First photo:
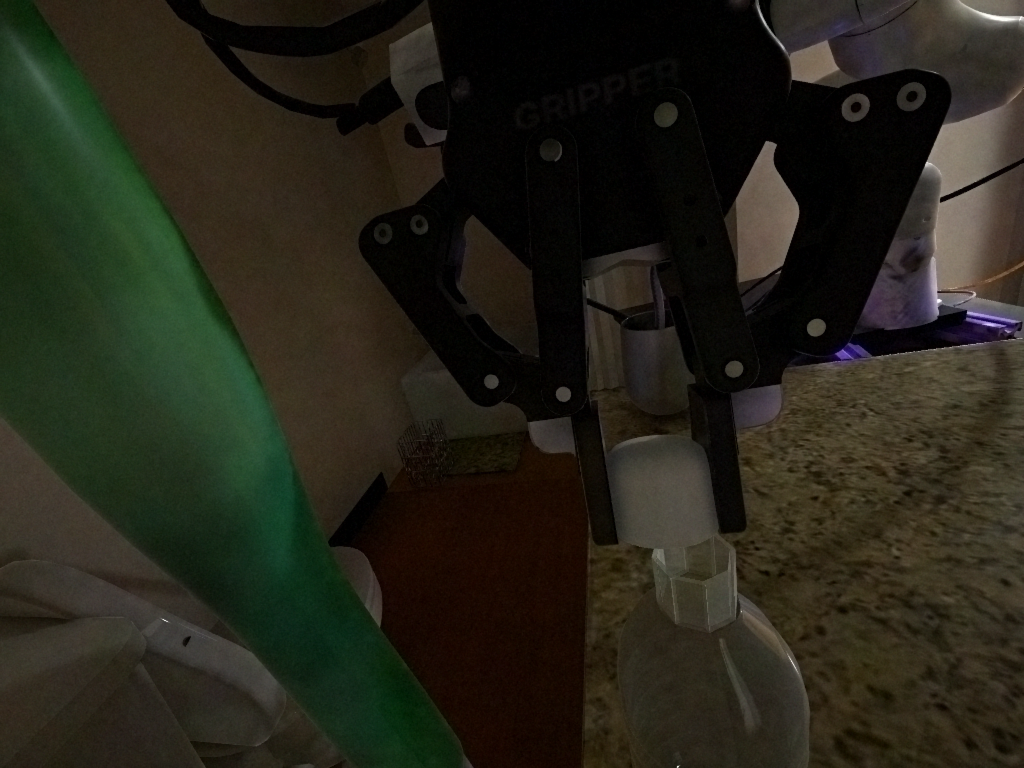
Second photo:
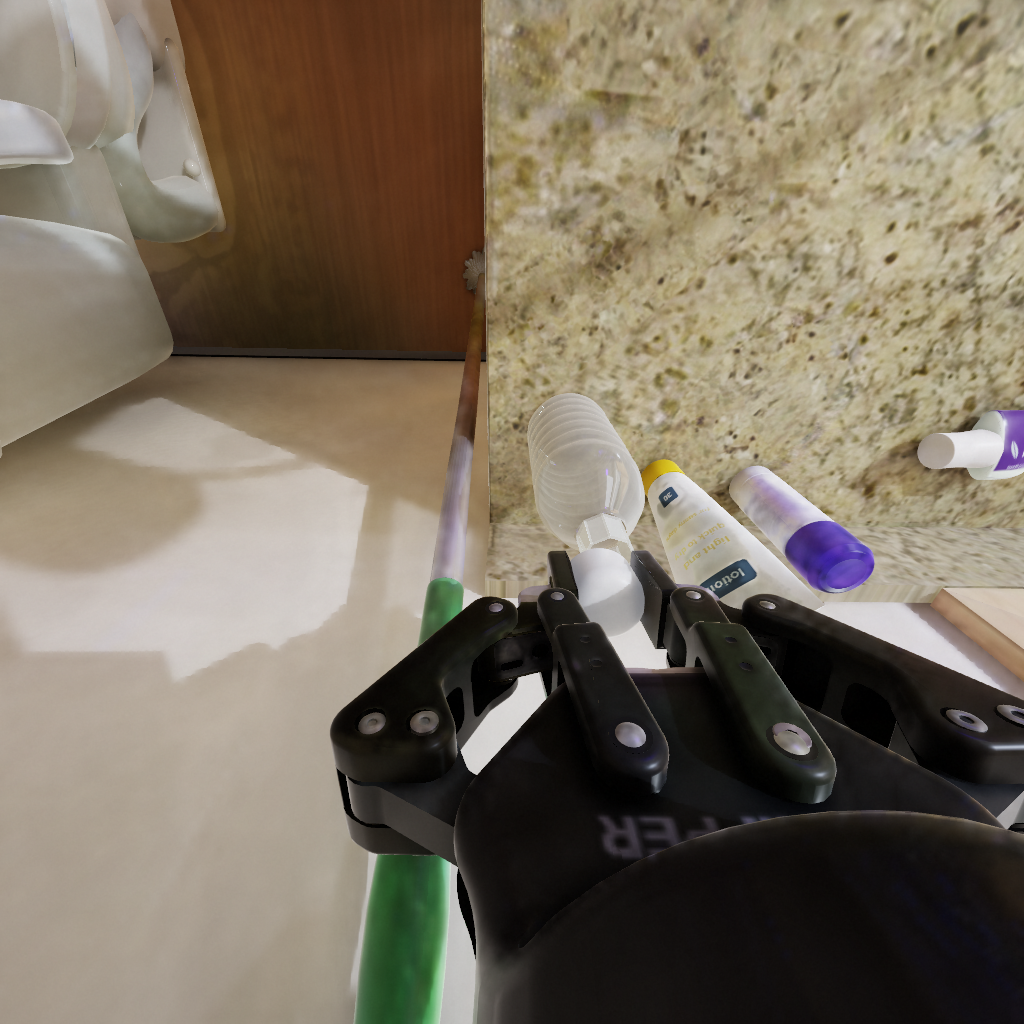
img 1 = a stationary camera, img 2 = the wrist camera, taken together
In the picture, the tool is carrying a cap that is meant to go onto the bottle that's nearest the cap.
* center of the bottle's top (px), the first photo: (692, 553)
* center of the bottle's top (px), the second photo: (608, 557)
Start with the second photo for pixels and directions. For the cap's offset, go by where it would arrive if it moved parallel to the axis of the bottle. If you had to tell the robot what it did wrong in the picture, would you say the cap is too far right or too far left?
I'd say it's too far left.
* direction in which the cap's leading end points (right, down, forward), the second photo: [0.01, -0.26, 0.97]
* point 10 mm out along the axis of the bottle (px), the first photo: (690, 526)
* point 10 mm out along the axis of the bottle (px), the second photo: (613, 572)
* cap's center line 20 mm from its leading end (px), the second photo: (607, 604)
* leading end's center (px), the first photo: (664, 523)
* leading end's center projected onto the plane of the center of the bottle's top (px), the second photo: (592, 561)
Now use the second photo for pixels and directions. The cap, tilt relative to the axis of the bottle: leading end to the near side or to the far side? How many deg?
far side, 15°
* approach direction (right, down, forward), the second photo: [0.00, -0.51, 0.86]
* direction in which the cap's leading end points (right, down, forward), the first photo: [0.18, 0.98, 0.11]
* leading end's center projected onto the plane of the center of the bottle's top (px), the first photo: (668, 558)
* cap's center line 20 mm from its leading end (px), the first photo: (653, 455)
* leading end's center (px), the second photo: (597, 580)
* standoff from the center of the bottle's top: 12.9 mm
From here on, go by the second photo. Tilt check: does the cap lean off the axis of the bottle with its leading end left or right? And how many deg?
left, 4°
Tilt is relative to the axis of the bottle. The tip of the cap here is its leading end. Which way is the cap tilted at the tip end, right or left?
Left
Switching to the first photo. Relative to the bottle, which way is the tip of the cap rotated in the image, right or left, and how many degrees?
Right, 2 degrees
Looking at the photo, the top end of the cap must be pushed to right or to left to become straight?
right
